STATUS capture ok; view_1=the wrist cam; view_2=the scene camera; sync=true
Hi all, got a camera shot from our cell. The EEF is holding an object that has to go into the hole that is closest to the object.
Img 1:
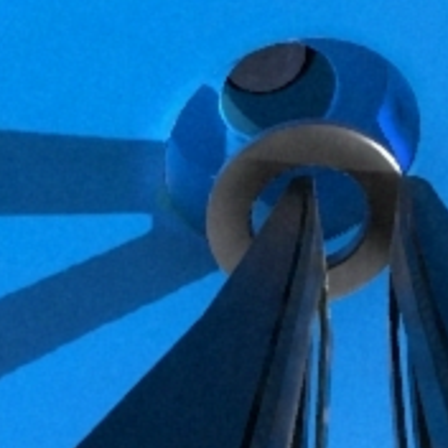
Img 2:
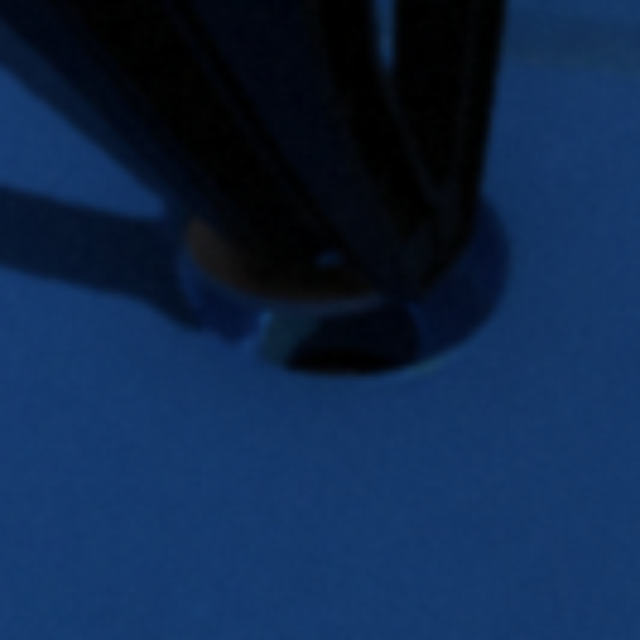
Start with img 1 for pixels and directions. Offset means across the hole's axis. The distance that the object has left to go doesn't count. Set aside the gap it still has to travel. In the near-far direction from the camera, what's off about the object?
It's too far from the camera.

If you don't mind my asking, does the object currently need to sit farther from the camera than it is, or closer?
closer

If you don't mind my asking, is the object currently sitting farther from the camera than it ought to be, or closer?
farther

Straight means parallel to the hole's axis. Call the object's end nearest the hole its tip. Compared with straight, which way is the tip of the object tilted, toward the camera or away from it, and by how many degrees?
Away from the camera, 10°

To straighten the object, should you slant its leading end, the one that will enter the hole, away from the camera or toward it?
toward

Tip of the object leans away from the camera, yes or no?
Yes

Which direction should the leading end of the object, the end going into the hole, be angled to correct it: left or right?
left

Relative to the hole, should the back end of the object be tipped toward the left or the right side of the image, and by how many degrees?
Toward the right side, 6 degrees

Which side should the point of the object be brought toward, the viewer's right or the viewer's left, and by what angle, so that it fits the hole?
The viewer's left, 6°
